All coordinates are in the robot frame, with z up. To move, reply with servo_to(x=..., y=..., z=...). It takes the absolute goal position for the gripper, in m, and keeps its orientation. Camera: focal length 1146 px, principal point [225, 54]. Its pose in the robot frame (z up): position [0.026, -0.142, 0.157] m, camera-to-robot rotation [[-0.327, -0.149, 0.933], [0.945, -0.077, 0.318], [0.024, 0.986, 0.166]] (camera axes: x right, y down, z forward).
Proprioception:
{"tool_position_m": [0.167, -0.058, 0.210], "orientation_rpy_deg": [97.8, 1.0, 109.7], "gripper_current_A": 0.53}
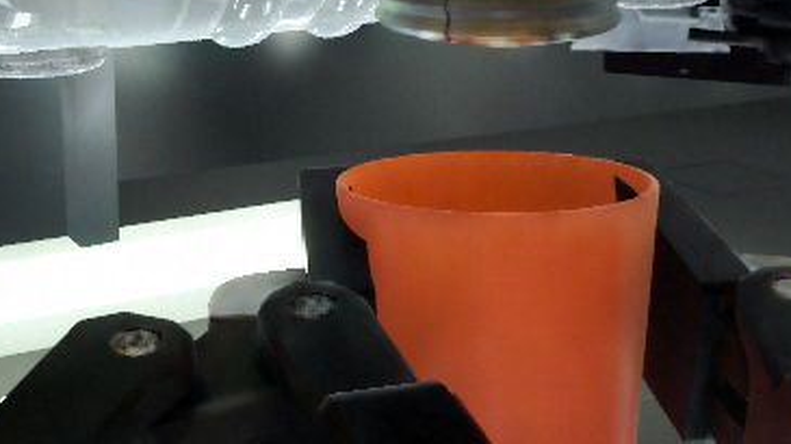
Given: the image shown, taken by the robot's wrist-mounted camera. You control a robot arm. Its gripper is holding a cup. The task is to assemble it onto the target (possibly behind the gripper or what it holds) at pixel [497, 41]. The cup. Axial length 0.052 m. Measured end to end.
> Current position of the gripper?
[0.167, -0.058, 0.210]
